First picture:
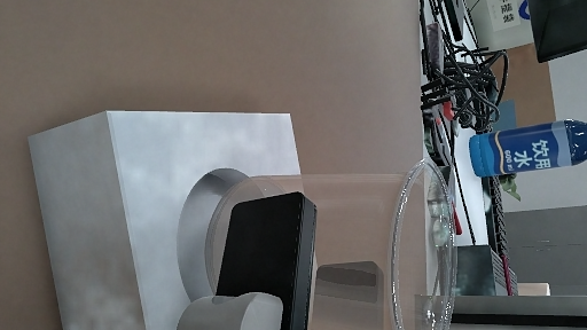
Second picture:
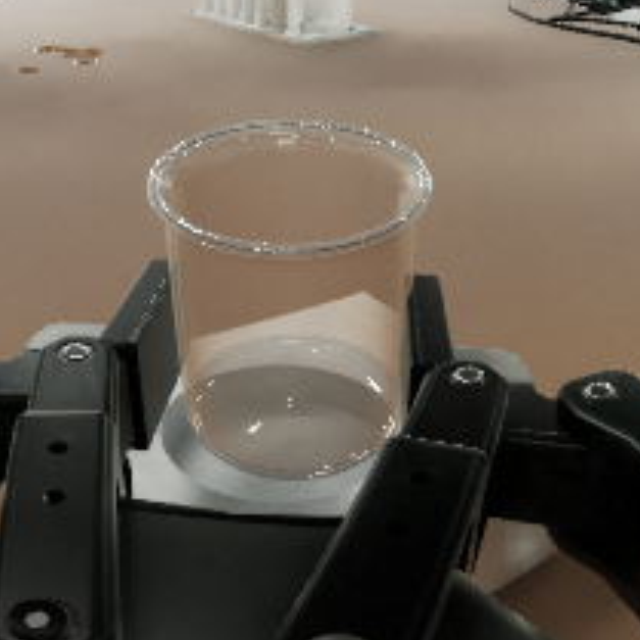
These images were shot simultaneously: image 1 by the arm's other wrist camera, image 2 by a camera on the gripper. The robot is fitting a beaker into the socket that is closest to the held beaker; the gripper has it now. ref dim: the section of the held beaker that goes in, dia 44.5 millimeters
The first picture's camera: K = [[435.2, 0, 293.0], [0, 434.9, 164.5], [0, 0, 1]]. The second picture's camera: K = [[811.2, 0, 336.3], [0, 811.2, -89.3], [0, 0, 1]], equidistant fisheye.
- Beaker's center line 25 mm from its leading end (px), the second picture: [291, 324]
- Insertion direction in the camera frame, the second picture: [-0.01, 1.00, 0.02]
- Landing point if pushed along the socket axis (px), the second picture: [294, 424]
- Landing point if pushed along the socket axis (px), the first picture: [240, 245]
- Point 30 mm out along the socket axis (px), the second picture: [276, 308]
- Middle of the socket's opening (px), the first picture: [234, 244]
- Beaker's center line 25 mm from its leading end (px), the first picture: [315, 251]
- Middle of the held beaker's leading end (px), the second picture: [294, 413]
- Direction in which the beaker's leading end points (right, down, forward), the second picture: [-0.01, 0.99, 0.16]
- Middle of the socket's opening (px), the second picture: [279, 426]
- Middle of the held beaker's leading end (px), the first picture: [248, 245]
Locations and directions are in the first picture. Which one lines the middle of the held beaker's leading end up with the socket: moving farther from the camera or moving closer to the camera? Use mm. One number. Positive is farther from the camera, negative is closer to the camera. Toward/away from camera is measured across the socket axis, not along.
-3.2
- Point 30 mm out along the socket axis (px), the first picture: [317, 238]
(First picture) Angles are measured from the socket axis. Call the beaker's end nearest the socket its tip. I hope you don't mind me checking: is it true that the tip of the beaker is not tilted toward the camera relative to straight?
Yes
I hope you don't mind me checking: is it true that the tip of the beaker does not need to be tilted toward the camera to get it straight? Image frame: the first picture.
No
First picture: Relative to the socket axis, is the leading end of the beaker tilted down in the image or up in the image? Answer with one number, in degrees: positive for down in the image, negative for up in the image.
-7
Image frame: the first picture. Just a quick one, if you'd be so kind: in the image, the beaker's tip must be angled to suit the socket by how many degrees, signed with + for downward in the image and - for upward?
+7°
